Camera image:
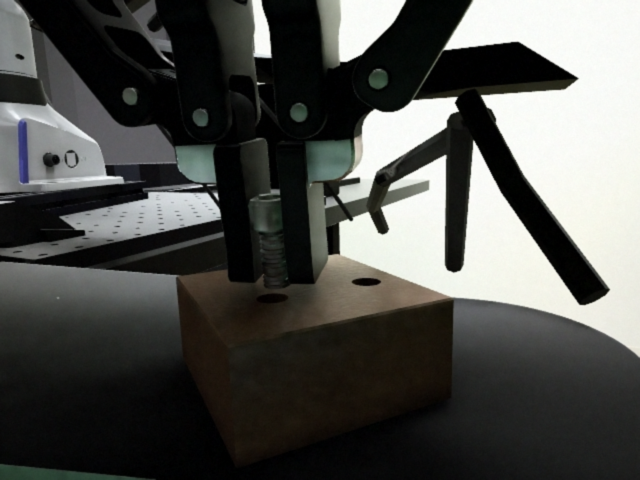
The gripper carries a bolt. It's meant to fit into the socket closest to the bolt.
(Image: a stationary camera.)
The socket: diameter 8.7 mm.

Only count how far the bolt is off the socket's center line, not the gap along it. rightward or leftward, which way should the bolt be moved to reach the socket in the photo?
leftward
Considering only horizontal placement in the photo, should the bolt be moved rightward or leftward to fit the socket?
It should be moved leftward.
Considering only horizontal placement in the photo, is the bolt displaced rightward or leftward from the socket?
It's displaced rightward.
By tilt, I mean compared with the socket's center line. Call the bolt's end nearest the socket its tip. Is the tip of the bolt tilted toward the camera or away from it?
away
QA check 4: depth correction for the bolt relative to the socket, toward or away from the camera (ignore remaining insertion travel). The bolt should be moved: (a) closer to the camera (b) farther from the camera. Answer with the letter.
a
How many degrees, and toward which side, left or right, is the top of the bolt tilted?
2 degrees, left
